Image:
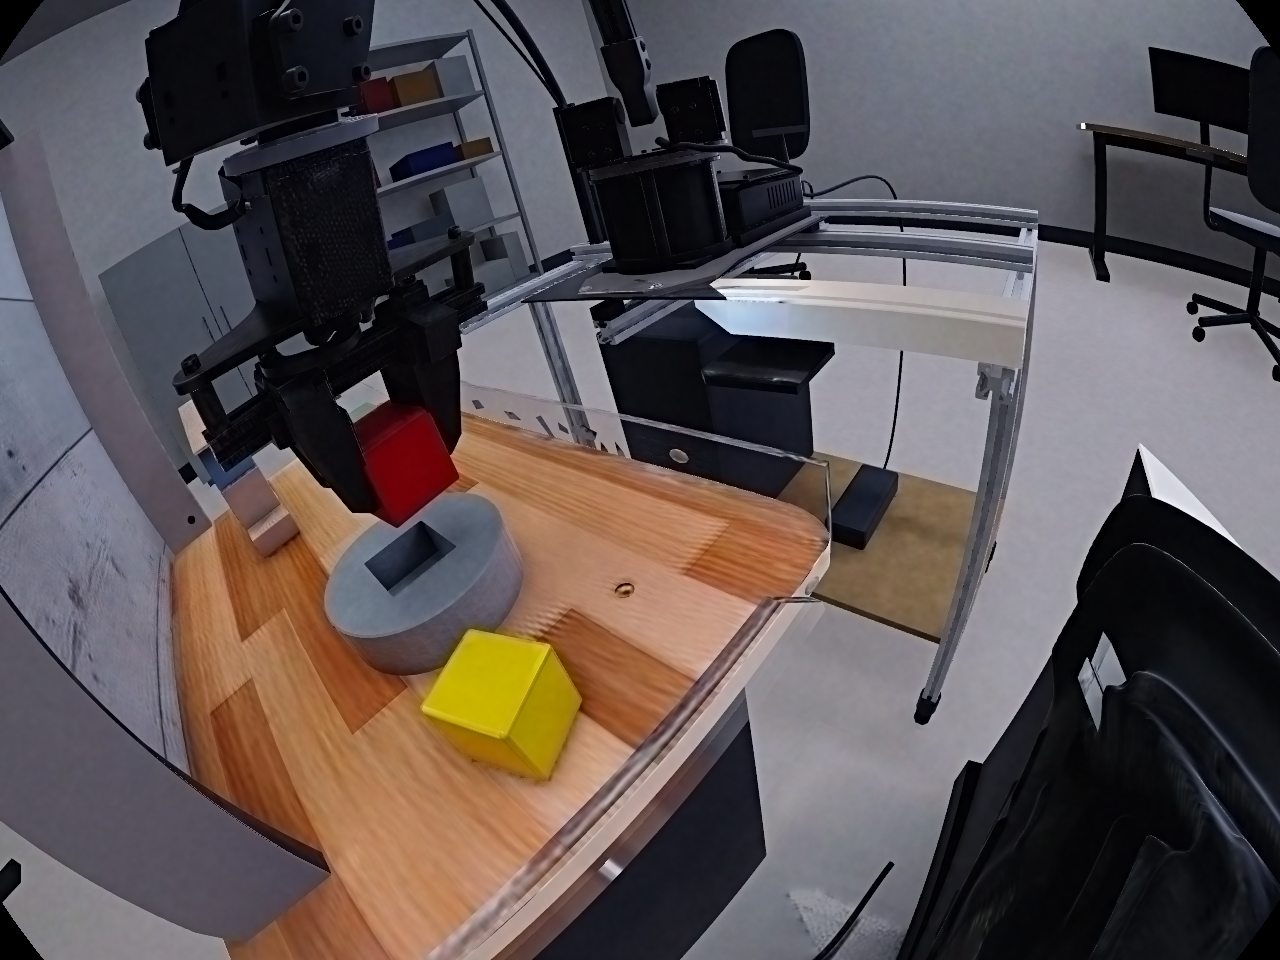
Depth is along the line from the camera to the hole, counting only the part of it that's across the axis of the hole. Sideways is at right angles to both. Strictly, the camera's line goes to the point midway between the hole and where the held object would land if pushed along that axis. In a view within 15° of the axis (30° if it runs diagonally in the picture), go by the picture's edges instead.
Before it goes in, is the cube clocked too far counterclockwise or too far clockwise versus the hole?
counterclockwise
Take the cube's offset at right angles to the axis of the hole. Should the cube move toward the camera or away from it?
away
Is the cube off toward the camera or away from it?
toward
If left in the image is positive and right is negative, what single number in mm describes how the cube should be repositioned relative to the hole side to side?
+12.3 mm
